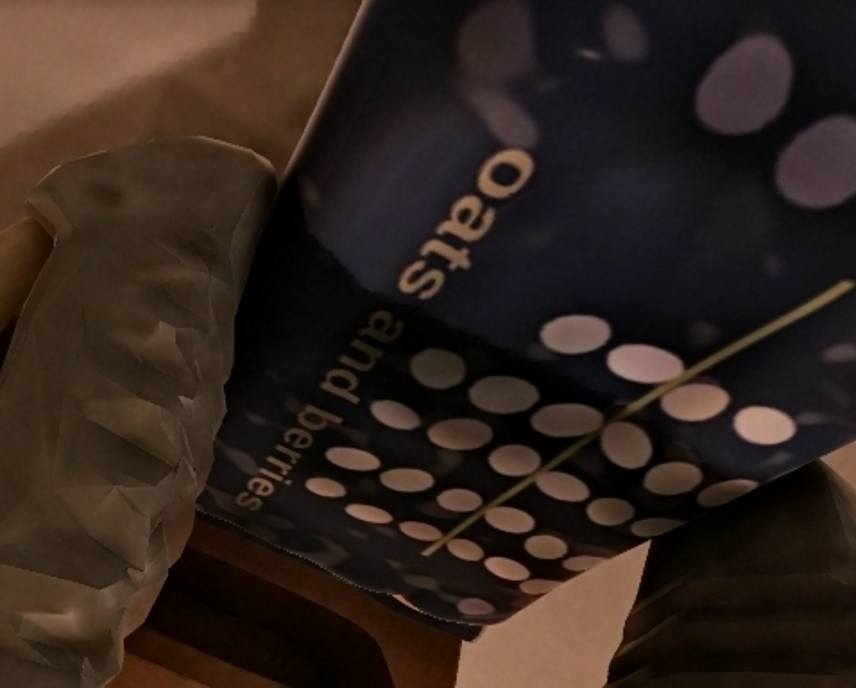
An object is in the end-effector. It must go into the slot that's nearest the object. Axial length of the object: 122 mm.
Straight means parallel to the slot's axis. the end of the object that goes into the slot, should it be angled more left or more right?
left
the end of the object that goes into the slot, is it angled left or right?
right
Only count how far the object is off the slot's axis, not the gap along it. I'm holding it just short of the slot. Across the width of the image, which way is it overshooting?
To the right.
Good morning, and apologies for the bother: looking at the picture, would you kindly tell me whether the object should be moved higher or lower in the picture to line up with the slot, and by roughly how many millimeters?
Lower, by 5 mm
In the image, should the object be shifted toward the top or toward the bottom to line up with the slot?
Toward the bottom
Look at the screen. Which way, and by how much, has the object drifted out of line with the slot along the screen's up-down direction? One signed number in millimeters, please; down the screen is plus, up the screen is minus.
-5 mm
